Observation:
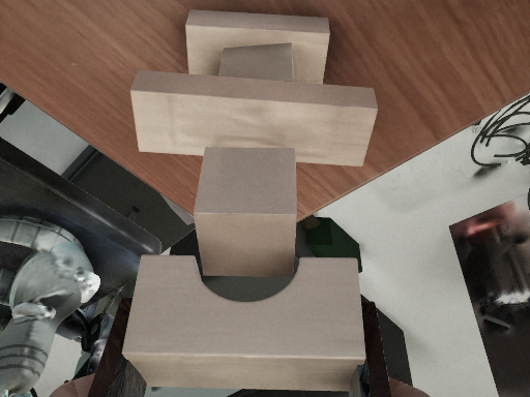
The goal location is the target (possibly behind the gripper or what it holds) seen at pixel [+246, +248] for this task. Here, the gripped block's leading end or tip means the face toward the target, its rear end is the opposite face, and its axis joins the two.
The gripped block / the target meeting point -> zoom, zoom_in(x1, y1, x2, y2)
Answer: zoom_in(80, 67, 410, 397)
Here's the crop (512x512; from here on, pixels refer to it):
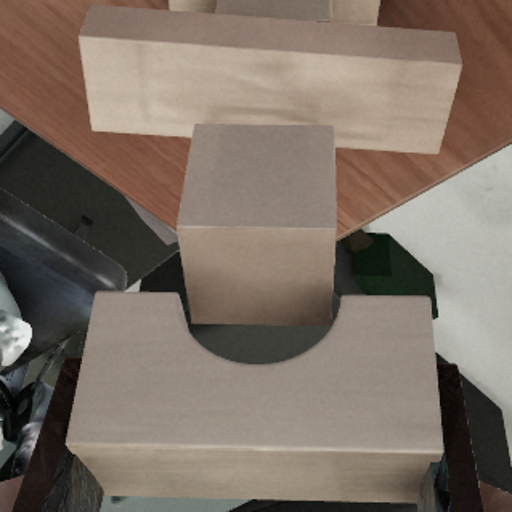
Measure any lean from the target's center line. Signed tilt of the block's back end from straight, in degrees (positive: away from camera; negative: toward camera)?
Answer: +9°
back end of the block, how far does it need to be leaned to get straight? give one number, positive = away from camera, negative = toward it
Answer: -9°
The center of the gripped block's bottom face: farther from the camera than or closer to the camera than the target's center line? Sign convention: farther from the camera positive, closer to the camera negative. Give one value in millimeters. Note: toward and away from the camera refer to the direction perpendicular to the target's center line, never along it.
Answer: 8
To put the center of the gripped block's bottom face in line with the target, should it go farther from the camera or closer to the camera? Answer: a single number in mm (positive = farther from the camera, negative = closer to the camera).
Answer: -8
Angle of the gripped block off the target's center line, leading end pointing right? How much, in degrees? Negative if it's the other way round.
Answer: 0
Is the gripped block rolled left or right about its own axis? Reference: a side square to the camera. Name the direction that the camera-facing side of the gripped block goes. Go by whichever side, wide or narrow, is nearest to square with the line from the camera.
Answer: left
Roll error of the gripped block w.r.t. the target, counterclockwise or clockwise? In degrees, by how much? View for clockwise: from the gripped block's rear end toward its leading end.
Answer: 1° counterclockwise
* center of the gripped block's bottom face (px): (265, 328)
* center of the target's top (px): (258, 281)
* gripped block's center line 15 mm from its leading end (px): (261, 402)
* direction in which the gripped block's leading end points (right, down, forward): [0.03, -0.81, 0.58]
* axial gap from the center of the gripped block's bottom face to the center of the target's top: 5 mm
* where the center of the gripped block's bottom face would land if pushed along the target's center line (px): (266, 307)
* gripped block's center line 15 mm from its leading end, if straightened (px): (261, 396)
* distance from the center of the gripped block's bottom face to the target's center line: 8 mm
